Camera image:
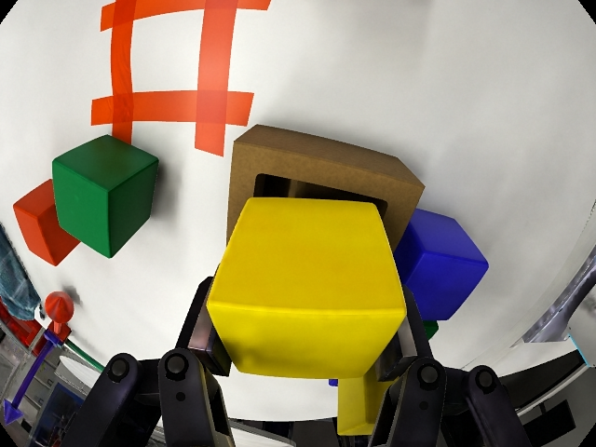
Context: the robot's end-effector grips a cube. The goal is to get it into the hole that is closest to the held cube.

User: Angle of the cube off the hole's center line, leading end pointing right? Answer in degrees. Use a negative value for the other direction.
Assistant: -1

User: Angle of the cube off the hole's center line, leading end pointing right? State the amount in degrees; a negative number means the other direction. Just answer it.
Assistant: -1

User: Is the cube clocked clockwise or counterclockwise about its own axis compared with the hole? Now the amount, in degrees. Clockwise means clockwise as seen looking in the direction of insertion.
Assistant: Counterclockwise, 10°

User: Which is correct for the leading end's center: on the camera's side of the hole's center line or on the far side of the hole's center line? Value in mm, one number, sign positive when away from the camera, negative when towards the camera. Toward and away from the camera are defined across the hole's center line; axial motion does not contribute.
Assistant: 1

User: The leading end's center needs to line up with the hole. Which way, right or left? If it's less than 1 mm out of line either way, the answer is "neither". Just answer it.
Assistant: neither

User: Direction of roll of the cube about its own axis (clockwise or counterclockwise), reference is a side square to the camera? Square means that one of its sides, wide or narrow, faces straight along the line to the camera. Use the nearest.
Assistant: Clockwise

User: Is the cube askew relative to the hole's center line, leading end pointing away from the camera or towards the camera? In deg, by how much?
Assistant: Towards, 5°
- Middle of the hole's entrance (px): (310, 241)
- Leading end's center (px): (309, 246)
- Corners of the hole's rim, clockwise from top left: (256, 171), (390, 201), (349, 292), (245, 272)
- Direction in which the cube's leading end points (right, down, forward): [0.04, -0.60, 0.80]
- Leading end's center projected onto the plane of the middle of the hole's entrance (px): (309, 242)
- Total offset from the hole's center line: 1 mm
